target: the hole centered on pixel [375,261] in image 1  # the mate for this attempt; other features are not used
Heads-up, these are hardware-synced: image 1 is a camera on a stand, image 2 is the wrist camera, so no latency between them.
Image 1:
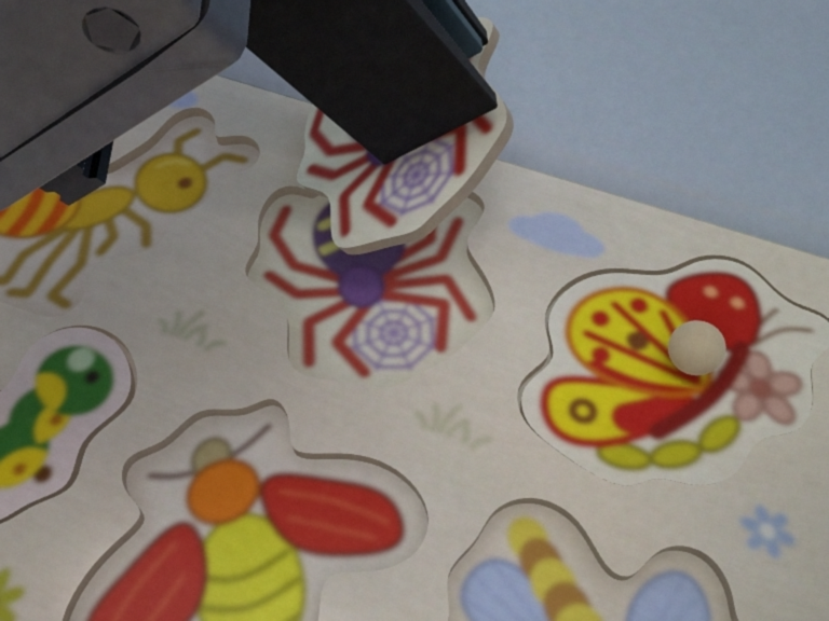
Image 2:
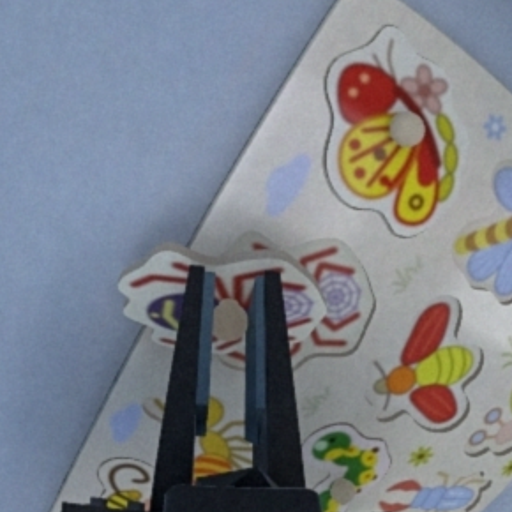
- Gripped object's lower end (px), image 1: [403, 131]
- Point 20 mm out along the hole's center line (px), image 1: [372, 209]
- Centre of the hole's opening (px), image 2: [288, 307]
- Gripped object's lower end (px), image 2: [221, 302]
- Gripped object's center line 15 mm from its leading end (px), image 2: [220, 342]
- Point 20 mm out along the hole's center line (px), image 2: [296, 331]
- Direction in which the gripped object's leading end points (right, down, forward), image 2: [0.00, -0.80, 0.60]
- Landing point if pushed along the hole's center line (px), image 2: [221, 282]
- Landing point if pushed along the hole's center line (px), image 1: [404, 180]
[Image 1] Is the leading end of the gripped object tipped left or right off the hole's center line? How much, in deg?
Right, 32°
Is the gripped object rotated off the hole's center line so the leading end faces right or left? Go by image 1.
Right
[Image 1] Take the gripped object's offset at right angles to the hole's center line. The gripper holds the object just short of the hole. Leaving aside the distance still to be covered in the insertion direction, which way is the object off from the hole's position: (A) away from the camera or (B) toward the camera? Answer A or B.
A
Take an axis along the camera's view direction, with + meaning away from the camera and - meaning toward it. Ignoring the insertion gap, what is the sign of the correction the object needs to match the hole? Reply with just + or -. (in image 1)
-
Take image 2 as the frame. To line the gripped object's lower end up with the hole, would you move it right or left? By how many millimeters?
Right, 22.4 mm
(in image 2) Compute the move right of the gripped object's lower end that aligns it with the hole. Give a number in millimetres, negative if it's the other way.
22.4
